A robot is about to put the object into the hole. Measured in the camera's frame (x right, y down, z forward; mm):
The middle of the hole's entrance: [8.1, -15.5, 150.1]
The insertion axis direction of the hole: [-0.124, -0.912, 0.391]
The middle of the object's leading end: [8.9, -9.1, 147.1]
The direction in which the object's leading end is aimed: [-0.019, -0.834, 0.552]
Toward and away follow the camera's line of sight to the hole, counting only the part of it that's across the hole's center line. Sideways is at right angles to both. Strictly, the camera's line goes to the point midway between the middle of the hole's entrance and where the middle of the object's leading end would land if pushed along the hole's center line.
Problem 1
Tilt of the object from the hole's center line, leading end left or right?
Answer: Right
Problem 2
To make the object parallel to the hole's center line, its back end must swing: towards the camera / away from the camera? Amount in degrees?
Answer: 11 deg away
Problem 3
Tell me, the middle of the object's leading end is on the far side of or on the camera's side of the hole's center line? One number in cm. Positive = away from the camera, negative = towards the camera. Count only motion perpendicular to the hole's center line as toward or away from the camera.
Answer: -0.02
